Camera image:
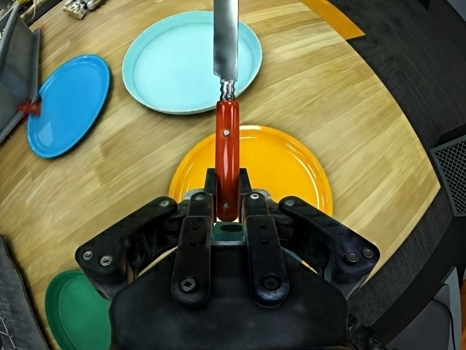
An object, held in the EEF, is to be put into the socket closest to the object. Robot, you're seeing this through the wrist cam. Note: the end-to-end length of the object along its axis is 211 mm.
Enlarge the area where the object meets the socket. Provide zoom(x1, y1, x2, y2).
zoom(180, 150, 280, 250)
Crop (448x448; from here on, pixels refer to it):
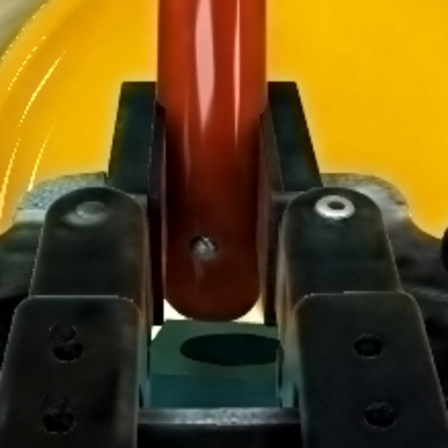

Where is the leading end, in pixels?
(211, 316)

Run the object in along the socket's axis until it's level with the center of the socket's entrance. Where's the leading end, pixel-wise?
(211, 349)

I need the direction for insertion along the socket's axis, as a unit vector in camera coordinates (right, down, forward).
[0.00, 0.99, 0.13]

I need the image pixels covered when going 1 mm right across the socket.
5.9

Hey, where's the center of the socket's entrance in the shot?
(234, 348)

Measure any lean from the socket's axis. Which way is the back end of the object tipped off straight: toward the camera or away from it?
The back end is tipped toward the camera.

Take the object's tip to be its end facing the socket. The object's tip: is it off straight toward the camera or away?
Away, by 13°.

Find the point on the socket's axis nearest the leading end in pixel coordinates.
(234, 316)

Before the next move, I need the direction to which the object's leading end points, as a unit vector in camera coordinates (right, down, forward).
[-0.01, 0.94, 0.35]
